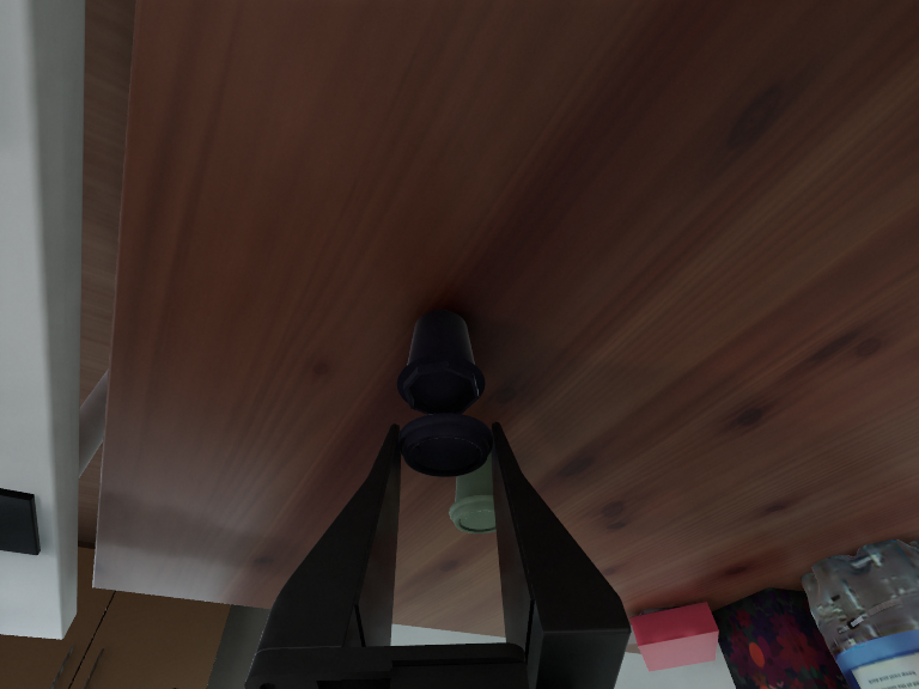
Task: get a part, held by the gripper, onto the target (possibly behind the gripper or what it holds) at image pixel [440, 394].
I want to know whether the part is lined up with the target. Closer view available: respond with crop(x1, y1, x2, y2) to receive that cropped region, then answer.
crop(360, 310, 540, 490)
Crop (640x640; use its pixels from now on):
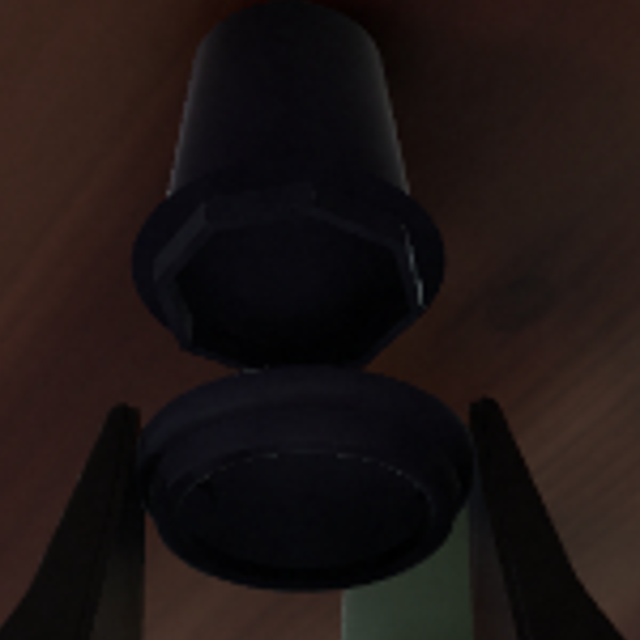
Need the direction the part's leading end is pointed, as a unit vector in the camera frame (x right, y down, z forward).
[-0.02, -0.73, 0.69]
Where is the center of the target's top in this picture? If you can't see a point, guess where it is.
(287, 298)
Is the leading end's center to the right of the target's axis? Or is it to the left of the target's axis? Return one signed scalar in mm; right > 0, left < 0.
+1.7
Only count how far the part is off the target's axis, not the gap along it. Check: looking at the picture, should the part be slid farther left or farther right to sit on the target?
Farther left
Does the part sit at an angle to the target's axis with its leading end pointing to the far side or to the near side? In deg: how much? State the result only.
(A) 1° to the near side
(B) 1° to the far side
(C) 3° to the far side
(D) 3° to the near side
D
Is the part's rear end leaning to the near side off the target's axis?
No
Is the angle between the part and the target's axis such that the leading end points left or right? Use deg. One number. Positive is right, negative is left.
+1
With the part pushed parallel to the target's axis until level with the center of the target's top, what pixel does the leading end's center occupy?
(303, 327)
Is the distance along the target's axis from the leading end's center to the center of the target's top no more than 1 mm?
No
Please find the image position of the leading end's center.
(305, 462)
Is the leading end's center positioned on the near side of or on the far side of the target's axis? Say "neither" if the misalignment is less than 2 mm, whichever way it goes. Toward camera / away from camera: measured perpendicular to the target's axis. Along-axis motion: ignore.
Far side
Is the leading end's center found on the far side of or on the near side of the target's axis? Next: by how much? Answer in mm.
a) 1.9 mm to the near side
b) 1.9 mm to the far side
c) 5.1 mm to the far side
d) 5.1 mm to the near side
c
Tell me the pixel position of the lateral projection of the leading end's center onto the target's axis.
(288, 434)
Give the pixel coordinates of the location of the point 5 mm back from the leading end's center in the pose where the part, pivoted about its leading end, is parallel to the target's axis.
(305, 502)
